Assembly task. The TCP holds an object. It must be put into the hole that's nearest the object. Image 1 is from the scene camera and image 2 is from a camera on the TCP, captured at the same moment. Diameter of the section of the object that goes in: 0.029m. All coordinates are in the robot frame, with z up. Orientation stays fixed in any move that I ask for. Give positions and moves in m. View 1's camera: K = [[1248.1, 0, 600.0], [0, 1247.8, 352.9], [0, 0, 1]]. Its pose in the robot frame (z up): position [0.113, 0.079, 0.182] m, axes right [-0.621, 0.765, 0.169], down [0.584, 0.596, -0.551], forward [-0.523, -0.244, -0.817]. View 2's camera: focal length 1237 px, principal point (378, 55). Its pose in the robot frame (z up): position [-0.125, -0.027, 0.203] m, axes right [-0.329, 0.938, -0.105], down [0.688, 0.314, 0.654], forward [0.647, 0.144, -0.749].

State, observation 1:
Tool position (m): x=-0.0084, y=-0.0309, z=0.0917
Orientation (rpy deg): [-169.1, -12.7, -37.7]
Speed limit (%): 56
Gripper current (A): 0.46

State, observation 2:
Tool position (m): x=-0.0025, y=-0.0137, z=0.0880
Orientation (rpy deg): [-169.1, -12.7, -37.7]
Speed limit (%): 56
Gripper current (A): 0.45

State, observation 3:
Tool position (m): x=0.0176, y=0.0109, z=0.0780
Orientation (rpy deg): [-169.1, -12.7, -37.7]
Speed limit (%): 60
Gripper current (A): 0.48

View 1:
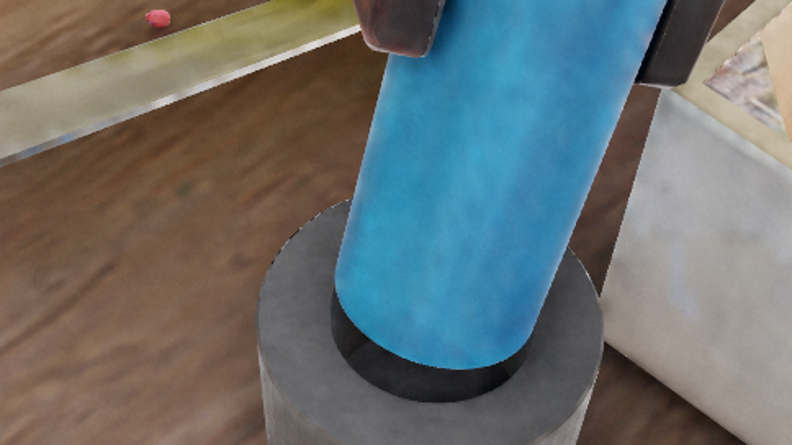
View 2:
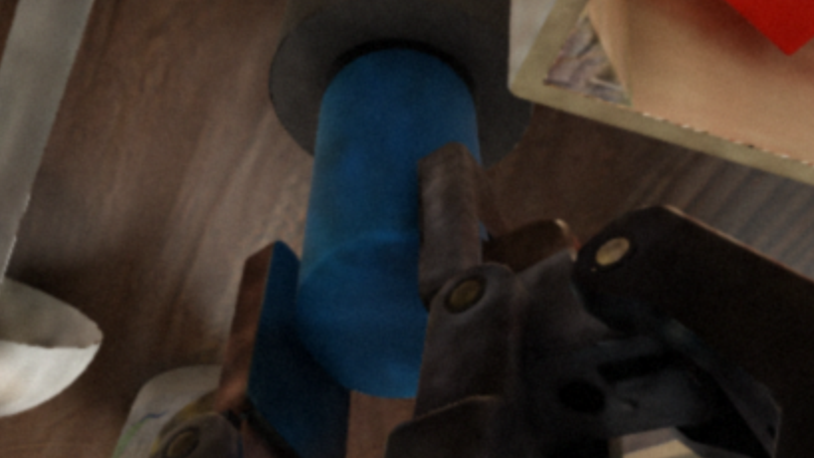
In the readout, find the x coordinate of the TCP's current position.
0.0176 m
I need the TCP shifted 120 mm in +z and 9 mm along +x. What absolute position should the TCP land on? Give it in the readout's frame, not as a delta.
x=0.0266, y=0.0109, z=0.1980
